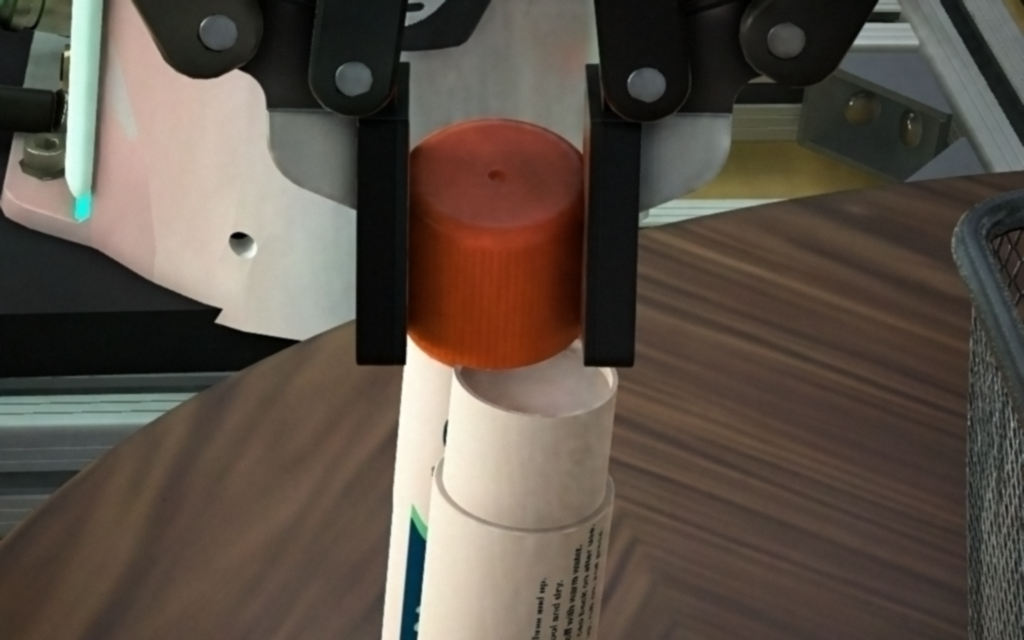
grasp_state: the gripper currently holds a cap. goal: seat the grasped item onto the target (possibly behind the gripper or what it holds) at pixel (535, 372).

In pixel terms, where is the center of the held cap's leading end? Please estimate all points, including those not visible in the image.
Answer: [492, 305]
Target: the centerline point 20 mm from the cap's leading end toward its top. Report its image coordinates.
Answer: [496, 199]
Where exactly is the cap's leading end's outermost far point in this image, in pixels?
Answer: [498, 242]
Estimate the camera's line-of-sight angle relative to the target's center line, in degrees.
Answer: 59 degrees
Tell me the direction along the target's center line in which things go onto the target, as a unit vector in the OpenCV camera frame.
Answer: [-0.09, 0.86, 0.51]
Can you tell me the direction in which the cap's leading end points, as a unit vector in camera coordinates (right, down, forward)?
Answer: [-0.03, 0.74, 0.67]
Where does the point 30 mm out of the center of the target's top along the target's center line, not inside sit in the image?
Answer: [555, 191]
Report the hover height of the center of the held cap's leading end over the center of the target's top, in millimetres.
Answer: 10.2 mm
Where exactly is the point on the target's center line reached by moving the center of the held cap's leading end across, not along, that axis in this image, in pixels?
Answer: [542, 312]
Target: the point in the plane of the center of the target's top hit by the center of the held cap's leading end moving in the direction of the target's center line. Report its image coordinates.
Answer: [486, 365]
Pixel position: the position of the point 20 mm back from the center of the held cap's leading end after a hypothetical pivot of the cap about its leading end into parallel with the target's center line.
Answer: [505, 184]
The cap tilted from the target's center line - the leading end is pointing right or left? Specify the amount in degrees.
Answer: Right, 3 degrees
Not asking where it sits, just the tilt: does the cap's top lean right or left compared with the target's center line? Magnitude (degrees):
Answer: Left, 3 degrees
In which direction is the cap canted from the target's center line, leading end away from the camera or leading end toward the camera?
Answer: Away
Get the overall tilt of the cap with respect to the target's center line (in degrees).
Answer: 12 degrees
